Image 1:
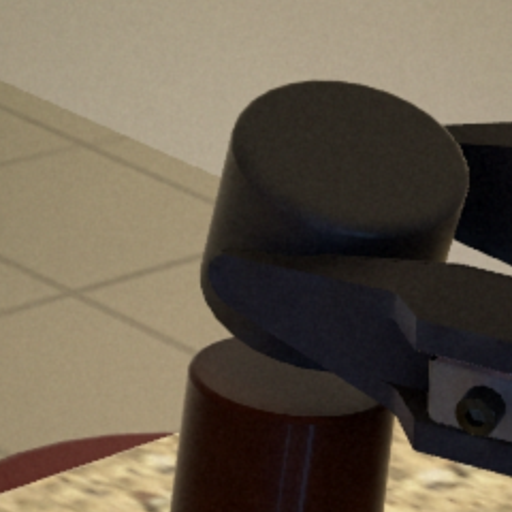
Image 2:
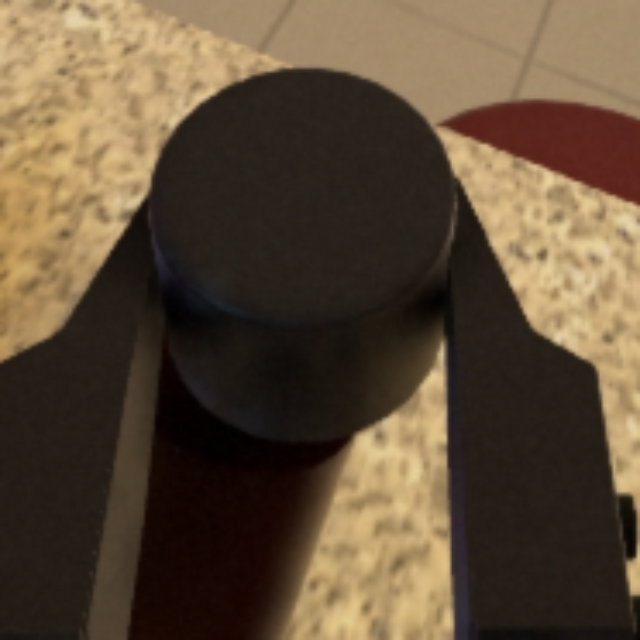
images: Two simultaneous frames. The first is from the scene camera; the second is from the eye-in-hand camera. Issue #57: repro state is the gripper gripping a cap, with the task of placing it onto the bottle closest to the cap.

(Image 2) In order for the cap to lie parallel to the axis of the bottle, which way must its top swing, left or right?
right
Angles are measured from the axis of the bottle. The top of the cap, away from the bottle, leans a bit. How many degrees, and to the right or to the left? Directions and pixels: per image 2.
11° to the left
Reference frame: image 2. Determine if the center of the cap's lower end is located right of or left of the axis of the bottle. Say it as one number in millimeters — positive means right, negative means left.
4.0
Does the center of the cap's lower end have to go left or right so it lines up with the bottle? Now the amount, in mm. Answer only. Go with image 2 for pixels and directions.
left, 4.0 mm
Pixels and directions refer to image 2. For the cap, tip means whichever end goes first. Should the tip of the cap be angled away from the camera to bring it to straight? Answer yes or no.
no
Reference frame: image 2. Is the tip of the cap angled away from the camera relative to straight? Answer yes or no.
yes
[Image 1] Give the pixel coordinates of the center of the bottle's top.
[293, 373]
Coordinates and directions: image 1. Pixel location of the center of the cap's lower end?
[315, 292]
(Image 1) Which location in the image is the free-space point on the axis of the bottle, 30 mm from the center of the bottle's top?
[319, 161]
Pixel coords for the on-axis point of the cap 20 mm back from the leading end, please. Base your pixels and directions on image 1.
[346, 175]
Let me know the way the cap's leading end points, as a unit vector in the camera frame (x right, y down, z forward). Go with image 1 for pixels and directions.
[-0.20, 0.70, 0.68]
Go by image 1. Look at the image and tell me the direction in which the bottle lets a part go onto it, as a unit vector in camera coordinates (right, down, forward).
[-0.11, 0.89, 0.44]
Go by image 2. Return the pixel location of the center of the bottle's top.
[250, 365]
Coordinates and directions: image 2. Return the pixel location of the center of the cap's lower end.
[306, 308]
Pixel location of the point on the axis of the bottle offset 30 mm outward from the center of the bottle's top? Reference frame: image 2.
[311, 173]
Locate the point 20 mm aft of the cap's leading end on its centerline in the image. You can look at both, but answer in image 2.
[303, 205]
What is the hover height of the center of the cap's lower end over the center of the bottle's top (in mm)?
10.4 mm
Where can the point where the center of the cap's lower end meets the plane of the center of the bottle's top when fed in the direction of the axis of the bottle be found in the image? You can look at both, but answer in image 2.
[285, 370]
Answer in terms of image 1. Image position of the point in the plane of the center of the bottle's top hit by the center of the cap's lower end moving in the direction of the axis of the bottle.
[306, 364]
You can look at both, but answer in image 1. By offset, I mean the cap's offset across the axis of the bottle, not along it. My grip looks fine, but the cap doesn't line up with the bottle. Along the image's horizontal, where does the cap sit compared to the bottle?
To the right of it.
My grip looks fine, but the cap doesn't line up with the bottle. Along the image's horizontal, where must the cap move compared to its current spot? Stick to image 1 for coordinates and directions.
To the left of it.
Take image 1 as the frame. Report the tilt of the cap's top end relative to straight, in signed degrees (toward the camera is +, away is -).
+18°
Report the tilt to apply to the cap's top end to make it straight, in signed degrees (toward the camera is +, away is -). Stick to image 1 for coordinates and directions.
-18°
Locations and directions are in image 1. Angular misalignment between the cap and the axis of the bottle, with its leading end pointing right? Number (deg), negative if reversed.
-6
